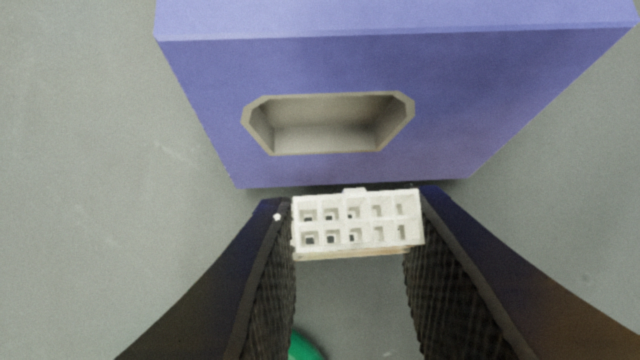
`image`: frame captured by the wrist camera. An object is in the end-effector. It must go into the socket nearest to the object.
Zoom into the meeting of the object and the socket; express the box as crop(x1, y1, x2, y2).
crop(150, 0, 510, 360)
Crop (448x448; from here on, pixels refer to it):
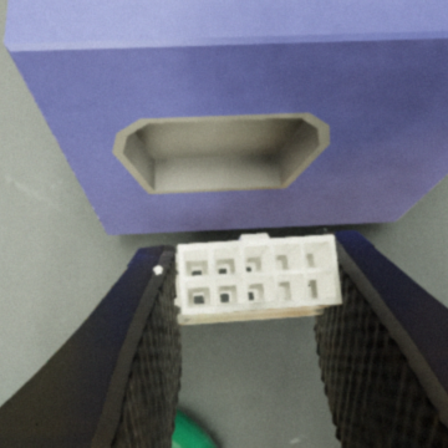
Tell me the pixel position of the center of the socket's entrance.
x=221, y=159
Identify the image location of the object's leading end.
x=246, y=245
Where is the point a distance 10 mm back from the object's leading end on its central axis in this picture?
x=252, y=307
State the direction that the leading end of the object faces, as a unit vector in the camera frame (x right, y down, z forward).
[-0.07, -0.98, 0.21]
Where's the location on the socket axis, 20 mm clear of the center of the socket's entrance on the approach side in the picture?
x=229, y=270
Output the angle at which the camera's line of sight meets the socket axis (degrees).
63
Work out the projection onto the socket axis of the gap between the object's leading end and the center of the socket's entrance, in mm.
16
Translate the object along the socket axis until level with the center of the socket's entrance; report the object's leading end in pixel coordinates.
x=239, y=157
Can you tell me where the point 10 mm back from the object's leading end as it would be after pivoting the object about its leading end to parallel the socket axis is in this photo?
x=252, y=306
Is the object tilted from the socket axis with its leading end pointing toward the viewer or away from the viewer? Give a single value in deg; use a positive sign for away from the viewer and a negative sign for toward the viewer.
-7
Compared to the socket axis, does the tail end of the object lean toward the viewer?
no
